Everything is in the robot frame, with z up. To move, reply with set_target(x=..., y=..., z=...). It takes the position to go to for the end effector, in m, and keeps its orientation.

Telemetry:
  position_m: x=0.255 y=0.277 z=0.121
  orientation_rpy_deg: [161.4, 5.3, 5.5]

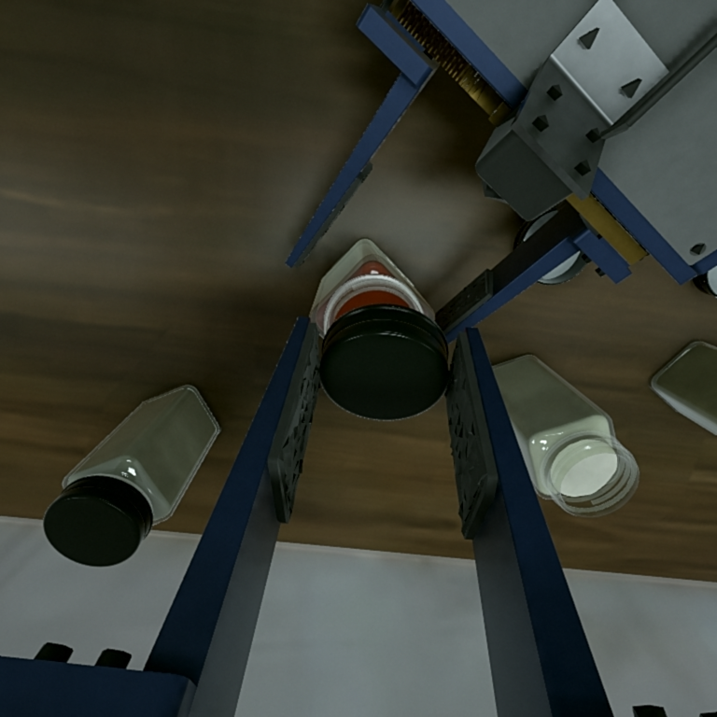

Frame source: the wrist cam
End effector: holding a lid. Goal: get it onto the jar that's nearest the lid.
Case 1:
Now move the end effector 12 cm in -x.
set_target(x=0.135, y=0.277, z=0.121)
